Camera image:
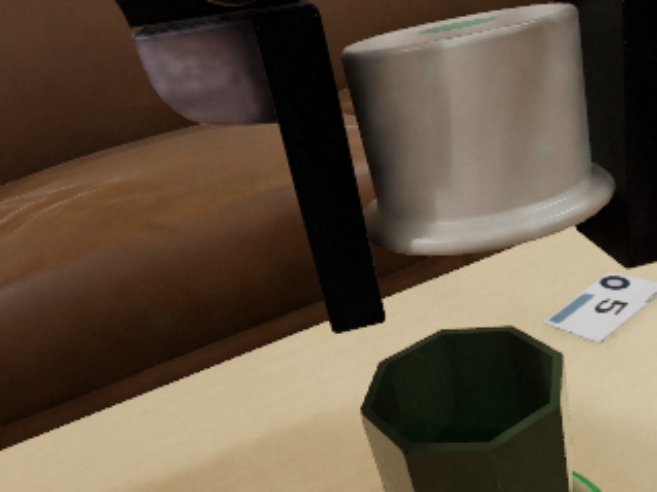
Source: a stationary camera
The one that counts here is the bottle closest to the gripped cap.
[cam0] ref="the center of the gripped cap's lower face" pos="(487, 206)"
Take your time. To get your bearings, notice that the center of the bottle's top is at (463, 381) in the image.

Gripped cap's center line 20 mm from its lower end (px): (460, 55)
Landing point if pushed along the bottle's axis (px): (503, 313)

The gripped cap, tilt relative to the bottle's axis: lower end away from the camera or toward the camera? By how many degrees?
Toward, 5°

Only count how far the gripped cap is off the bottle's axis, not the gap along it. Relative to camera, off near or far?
Far

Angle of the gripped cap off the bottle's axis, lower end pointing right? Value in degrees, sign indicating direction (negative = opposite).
1
